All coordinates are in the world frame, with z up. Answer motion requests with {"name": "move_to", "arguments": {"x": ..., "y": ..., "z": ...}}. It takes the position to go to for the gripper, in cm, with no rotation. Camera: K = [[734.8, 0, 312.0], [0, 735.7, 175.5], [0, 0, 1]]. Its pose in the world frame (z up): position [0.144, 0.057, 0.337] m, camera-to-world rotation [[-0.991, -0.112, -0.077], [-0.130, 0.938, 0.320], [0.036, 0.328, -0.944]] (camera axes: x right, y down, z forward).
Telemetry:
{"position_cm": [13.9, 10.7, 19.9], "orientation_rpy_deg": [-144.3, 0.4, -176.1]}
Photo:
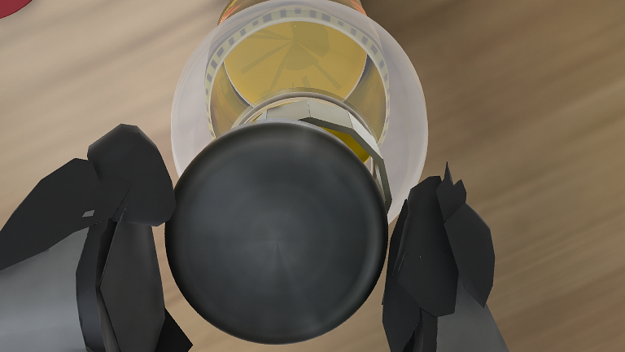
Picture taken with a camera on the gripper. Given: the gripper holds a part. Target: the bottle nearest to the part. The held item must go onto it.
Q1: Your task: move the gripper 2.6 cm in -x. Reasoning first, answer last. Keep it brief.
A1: Now at [13.9, 10.7, 19.9]
Move by [-2.6, 0.0, 0.0]
x: 13.9 - 2.6 = 11.3
y: 10.7 + 0.0 = 10.7
z: 19.9 + 0.0 = 19.9
So: {"name": "move_to", "arguments": {"x": 11.3, "y": 10.7, "z": 19.9}}
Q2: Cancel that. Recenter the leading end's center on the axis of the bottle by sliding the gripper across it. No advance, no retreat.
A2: {"name": "move_to", "arguments": {"x": 13.3, "y": 10.4, "z": 19.9}}
